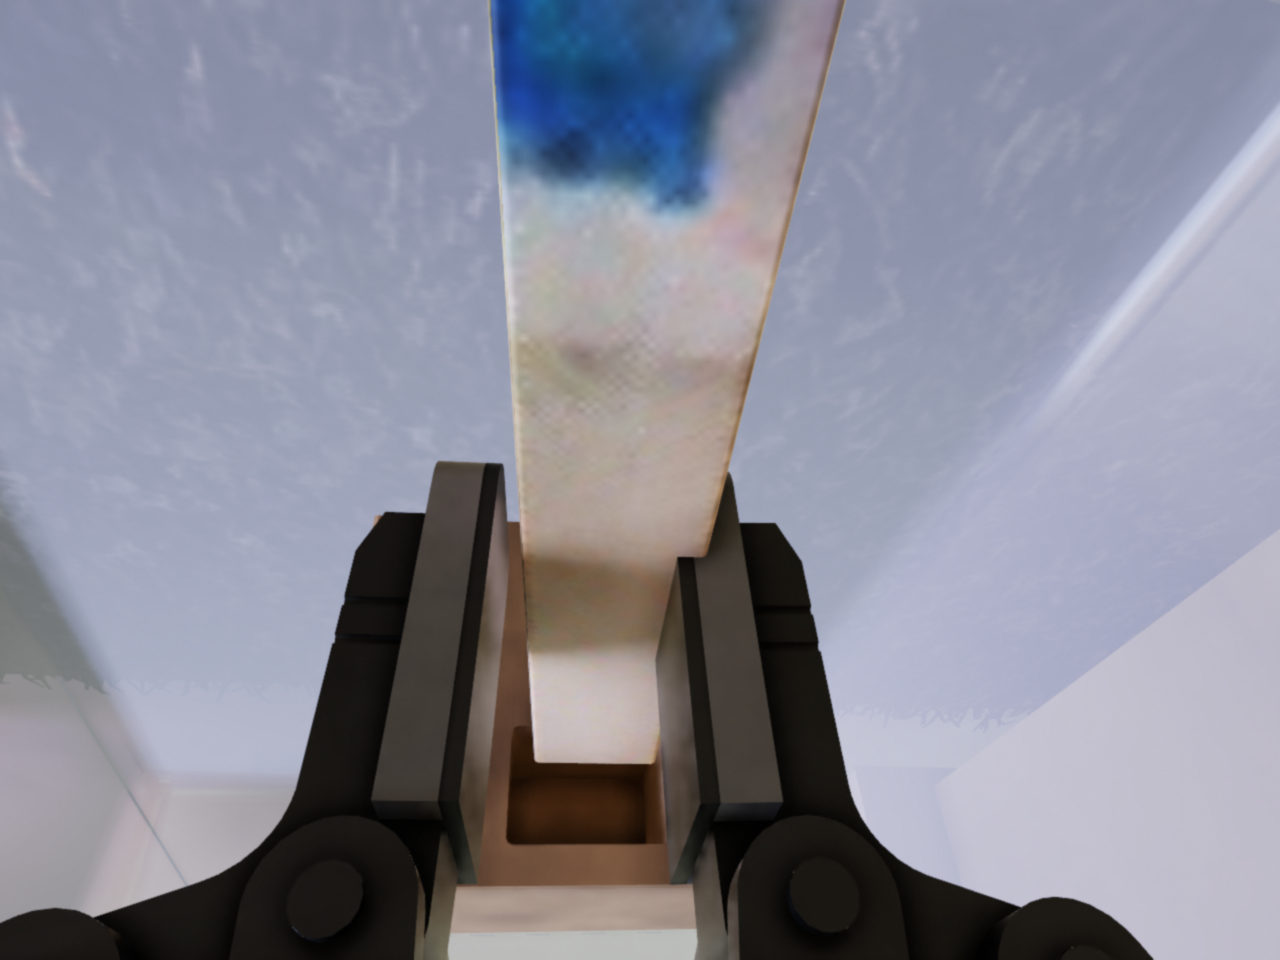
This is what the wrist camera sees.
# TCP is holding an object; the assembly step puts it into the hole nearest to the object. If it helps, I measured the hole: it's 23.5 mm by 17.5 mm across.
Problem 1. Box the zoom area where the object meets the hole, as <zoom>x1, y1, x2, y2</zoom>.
<zoom>370, 490, 810, 930</zoom>
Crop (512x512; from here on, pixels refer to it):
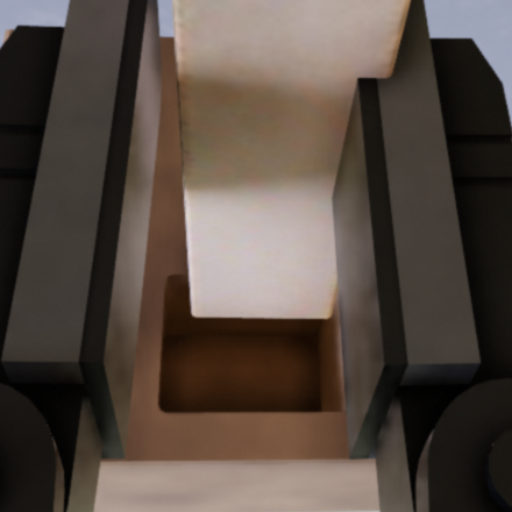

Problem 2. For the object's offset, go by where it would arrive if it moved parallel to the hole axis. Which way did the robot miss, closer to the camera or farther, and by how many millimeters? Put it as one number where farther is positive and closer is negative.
+8 mm

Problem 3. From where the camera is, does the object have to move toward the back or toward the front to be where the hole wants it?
front

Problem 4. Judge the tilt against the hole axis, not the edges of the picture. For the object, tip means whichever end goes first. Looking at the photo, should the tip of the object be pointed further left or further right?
It should be pointed further left.

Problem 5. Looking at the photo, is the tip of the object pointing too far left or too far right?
It's pointing too far right.

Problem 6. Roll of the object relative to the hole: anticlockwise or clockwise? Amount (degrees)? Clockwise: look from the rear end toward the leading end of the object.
Clockwise, 2°

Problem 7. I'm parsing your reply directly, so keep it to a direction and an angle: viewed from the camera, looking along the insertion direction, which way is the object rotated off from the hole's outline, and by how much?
clockwise 2°

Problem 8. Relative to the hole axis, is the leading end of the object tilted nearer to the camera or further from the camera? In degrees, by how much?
Further, 2°

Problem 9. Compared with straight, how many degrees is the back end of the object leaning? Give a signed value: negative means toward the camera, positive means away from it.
-2°

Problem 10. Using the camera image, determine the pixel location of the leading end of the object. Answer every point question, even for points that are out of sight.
x=262, y=274

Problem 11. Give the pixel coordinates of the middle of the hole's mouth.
x=254, y=340

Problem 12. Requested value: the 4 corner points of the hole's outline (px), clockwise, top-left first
x=165, y=274, x=340, y=276, x=349, y=411, x=157, y=412

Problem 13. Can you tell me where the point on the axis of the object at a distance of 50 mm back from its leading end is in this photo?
x=284, y=59

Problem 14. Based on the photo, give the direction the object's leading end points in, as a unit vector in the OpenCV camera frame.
[-0.08, 0.62, 0.78]

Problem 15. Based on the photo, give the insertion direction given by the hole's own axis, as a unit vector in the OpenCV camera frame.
[-0.14, 0.64, 0.76]

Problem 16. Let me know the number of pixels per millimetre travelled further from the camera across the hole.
7.8

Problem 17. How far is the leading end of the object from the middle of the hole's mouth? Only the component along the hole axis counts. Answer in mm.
2 mm

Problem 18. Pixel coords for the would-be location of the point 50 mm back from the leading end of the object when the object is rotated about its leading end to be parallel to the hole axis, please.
x=314, y=50

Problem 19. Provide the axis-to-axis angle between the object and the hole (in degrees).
4°
